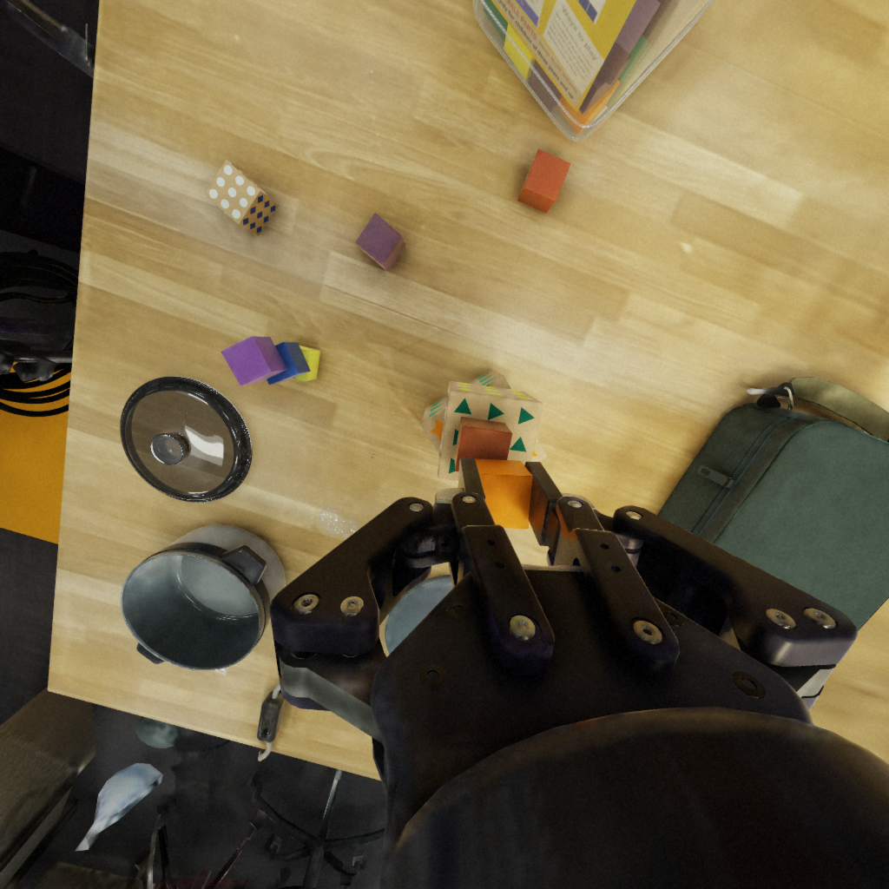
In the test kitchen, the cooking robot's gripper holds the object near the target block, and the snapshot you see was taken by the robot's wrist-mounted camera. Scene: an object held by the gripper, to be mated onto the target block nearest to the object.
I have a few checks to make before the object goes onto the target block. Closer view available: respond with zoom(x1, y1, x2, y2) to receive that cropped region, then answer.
zoom(380, 380, 580, 580)
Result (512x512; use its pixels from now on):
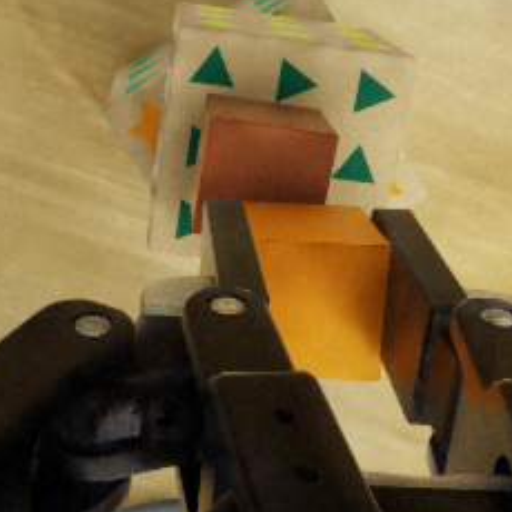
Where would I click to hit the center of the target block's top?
(264, 185)
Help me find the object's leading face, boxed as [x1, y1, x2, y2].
[224, 200, 361, 325]
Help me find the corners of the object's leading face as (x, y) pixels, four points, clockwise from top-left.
(233, 200), (361, 205), (349, 325), (224, 321)
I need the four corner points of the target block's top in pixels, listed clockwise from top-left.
(210, 115), (340, 135), (316, 252), (190, 234)
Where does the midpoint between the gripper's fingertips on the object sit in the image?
(303, 250)
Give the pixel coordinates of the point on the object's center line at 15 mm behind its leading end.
(305, 290)
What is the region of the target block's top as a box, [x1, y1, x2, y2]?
[190, 115, 340, 252]
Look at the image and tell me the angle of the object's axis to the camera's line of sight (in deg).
21
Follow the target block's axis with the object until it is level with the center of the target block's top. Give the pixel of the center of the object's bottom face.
(290, 257)
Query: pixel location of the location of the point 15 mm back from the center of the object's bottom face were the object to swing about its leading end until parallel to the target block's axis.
(301, 294)
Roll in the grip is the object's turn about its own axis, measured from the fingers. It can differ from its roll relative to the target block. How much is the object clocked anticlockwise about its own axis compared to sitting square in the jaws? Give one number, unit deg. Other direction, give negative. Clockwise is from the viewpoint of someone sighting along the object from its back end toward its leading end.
0
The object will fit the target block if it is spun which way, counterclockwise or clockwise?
clockwise
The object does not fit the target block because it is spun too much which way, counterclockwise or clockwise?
counterclockwise
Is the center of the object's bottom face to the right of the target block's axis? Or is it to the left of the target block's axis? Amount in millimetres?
0.5 mm right
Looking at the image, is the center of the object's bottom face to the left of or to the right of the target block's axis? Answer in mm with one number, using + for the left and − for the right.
-0.5
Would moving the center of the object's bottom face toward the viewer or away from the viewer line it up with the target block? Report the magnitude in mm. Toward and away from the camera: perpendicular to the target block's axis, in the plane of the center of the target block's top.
16.3 mm toward
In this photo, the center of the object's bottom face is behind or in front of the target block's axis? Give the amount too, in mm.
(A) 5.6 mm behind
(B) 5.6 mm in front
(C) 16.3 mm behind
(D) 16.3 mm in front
C
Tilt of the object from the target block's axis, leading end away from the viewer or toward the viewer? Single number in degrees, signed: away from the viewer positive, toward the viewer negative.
2
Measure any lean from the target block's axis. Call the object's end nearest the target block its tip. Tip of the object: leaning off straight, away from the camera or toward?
Away
